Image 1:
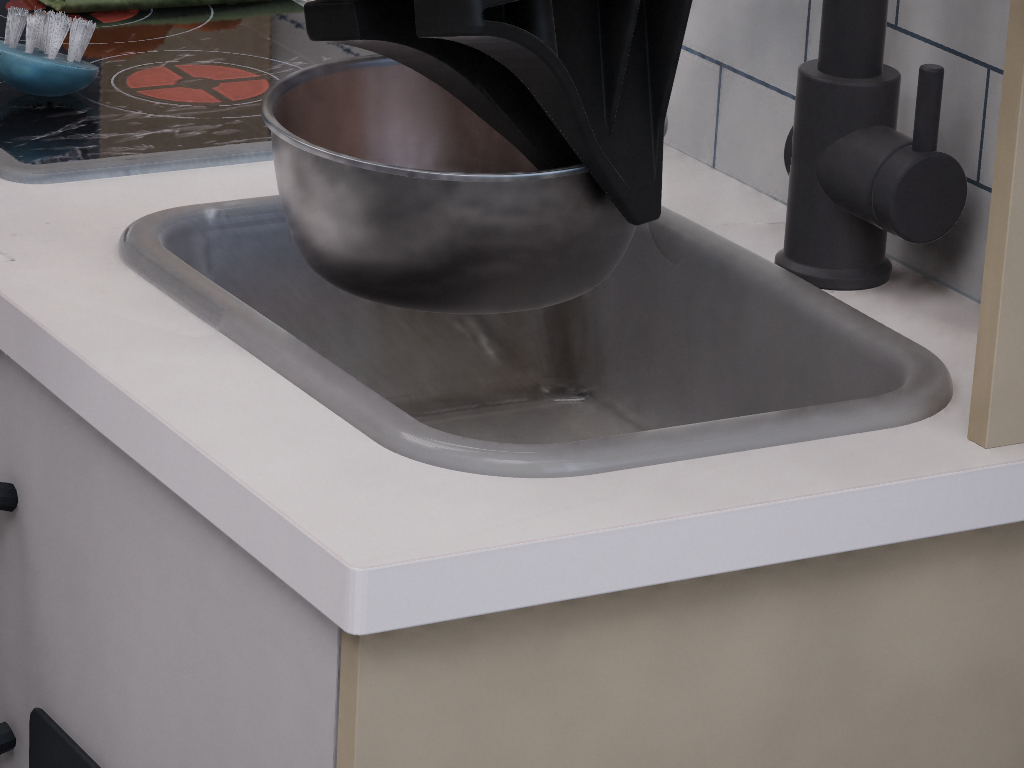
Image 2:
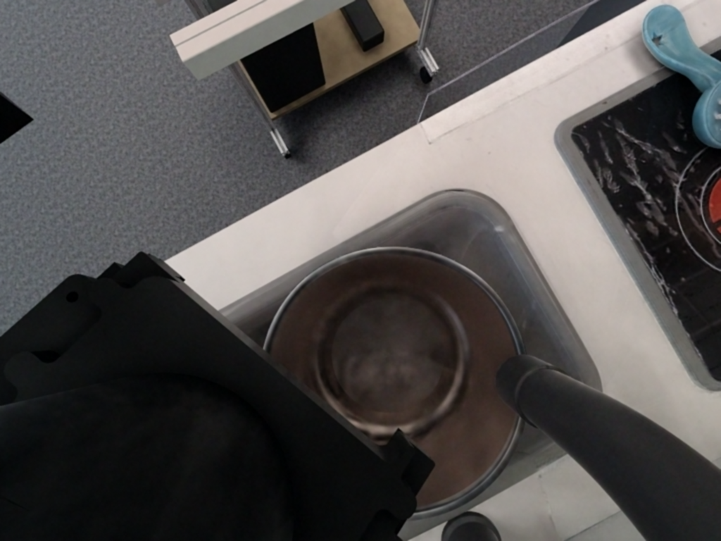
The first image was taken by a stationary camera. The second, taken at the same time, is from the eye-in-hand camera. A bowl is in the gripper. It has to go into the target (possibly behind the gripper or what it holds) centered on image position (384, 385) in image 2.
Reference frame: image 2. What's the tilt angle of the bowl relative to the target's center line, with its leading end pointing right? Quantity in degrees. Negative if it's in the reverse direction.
+1
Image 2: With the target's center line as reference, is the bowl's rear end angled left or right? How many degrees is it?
left, 1°
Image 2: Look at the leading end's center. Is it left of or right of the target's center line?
right
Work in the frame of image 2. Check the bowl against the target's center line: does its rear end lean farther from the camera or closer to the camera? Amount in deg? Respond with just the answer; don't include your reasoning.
closer, 1°
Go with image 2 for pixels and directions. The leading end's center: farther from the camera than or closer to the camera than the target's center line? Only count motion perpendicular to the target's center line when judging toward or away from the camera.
closer
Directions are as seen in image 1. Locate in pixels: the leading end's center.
x=458, y=267
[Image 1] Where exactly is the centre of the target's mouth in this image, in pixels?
x=526, y=296
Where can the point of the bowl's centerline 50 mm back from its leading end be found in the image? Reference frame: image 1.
x=464, y=108
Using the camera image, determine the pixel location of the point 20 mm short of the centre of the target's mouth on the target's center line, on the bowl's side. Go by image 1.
x=530, y=232
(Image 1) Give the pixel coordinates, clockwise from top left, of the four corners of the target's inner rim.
x=123, y=219, x=574, y=169, x=967, y=381, x=465, y=456
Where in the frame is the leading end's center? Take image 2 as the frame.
x=387, y=355
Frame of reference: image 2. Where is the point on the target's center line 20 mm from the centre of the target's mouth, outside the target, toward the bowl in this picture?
x=386, y=397
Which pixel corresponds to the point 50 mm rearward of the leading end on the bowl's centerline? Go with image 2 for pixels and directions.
x=391, y=381
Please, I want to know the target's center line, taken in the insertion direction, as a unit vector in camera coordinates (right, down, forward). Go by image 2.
[0.02, 0.04, 1.00]
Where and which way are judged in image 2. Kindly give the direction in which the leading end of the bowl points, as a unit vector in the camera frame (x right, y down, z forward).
[0.05, 0.05, 1.00]
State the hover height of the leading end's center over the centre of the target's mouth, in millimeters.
7.6 mm
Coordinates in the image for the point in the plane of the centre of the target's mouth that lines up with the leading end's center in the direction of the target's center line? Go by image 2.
x=386, y=352
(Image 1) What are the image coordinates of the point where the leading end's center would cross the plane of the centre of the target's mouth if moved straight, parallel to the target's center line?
x=457, y=292
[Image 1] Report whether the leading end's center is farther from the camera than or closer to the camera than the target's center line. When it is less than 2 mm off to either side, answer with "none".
none
